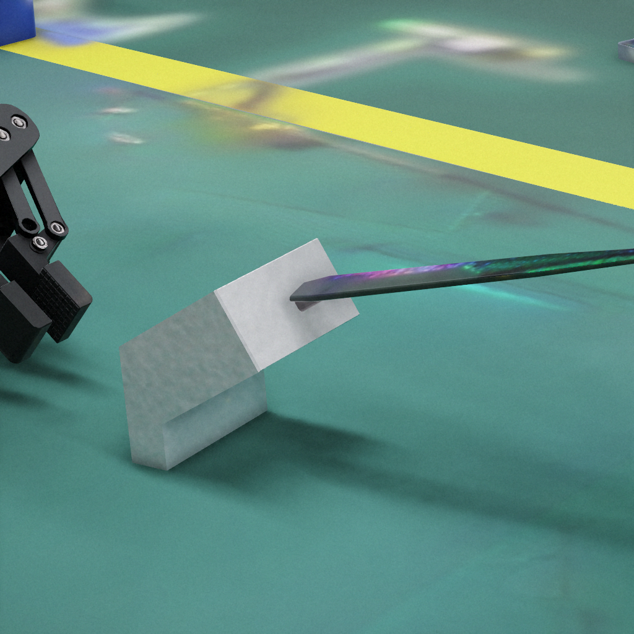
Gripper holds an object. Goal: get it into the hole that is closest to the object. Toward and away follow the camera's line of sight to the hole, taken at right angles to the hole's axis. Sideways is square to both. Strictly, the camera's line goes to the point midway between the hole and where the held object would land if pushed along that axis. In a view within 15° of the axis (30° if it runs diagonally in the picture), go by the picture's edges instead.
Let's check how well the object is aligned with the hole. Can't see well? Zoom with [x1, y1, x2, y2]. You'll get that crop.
[190, 130, 480, 420]
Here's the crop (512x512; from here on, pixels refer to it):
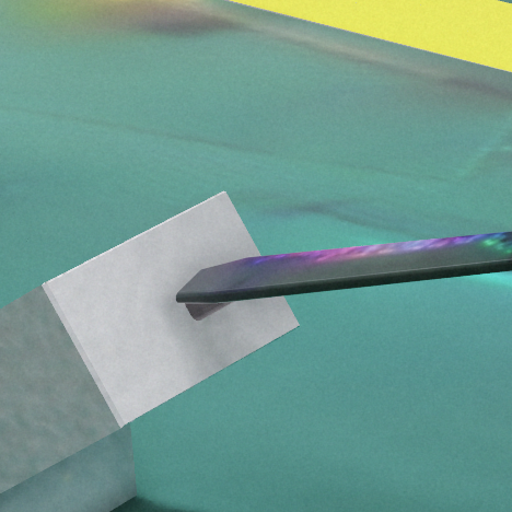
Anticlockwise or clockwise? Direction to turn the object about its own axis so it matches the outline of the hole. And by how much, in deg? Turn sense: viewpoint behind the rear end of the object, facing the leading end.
10 degrees clockwise
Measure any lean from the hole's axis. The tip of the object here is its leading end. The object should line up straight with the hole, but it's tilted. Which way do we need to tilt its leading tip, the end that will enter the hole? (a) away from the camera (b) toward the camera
a
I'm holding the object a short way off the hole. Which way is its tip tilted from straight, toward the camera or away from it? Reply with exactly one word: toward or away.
toward
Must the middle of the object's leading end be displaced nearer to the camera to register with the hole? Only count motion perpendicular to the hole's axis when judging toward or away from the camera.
No
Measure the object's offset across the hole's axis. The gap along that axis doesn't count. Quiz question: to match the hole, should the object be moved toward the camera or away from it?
Away from it
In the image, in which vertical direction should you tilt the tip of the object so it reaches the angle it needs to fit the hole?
Down
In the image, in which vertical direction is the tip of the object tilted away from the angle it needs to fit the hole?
Up
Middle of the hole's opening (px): [215, 296]
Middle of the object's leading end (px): [190, 285]
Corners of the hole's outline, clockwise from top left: [181, 298], [236, 269], [249, 293], [195, 323]
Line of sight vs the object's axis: 56 degrees
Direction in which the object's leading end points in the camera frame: [-0.82, 0.08, 0.56]
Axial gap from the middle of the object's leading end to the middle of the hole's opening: 5.1 mm
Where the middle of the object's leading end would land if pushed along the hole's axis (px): [170, 297]
